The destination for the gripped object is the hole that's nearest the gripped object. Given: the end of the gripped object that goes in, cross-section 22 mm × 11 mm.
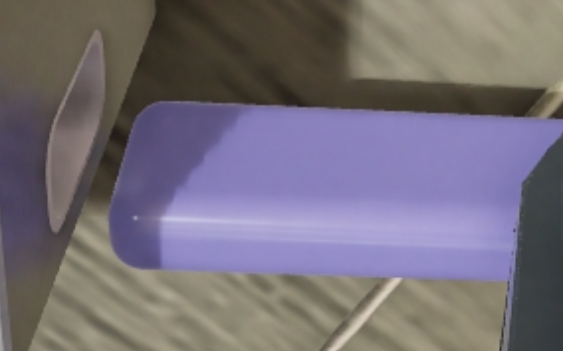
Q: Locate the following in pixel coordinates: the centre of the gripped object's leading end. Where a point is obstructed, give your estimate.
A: x=121, y=180
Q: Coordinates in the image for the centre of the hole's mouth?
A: x=78, y=126
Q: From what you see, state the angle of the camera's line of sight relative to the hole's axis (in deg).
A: 78°
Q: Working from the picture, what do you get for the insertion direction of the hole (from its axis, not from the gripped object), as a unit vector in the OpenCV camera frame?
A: [-0.99, -0.06, -0.11]
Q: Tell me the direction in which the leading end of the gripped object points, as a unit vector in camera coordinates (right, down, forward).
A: [-0.99, -0.06, -0.11]
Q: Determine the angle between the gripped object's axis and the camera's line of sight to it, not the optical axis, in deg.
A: 80°
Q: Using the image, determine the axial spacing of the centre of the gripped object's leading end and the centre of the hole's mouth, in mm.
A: 2.7 mm
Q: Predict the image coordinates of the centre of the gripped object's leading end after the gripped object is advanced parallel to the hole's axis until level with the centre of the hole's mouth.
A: x=97, y=179
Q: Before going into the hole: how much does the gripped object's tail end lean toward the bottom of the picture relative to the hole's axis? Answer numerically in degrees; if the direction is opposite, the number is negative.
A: 0
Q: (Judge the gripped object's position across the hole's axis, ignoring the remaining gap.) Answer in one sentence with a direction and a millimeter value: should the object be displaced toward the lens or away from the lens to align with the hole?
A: It should be displaced 13.0 mm toward the lens.
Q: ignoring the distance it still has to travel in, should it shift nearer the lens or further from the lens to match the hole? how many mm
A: nearer the lens, 13.0 mm
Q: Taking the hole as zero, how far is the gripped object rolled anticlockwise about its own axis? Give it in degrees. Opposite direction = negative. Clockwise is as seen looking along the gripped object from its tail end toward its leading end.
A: 7
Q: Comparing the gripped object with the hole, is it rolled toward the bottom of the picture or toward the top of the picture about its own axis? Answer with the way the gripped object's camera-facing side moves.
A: down
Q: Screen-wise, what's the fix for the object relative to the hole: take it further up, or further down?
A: Take it further up on the screen.
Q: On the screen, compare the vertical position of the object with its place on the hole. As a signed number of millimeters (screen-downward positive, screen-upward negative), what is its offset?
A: +5.9 mm
